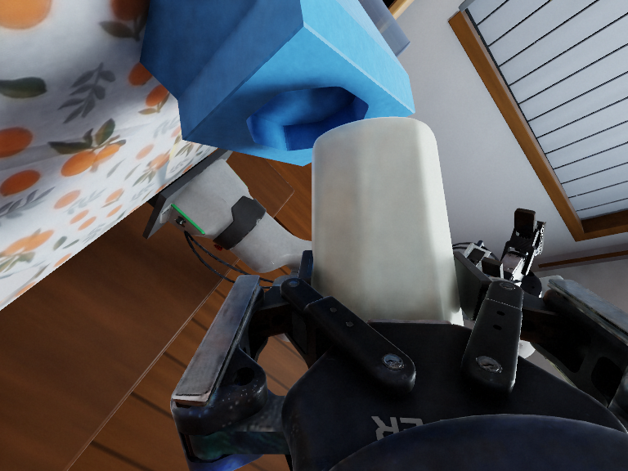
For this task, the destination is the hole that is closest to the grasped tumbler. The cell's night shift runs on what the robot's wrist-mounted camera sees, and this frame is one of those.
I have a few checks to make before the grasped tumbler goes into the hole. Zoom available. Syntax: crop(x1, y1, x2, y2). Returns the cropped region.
crop(210, 10, 600, 400)
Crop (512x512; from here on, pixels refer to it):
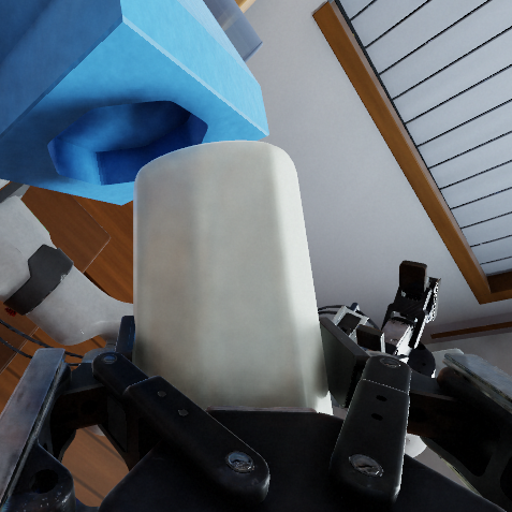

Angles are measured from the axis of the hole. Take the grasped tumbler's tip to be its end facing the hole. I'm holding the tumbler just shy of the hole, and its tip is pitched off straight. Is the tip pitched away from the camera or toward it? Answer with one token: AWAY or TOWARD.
TOWARD

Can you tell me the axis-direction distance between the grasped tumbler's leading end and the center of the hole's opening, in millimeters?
16.2 mm

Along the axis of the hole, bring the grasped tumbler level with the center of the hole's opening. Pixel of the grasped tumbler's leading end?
(202, 134)

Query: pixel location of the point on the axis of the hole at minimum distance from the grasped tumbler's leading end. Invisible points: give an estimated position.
(133, 185)

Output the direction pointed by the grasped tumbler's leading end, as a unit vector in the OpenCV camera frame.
[-0.07, -1.00, -0.02]

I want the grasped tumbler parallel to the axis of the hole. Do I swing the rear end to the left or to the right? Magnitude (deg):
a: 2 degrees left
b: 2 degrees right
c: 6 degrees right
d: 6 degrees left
c

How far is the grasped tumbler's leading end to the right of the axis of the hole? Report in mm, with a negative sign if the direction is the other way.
33.7

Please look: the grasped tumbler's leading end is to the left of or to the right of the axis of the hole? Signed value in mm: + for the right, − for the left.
33.7

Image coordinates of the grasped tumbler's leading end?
(208, 169)

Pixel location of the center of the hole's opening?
(128, 151)

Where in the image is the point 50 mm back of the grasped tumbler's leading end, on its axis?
(216, 283)

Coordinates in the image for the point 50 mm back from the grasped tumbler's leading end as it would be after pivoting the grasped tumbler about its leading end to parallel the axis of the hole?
(228, 281)
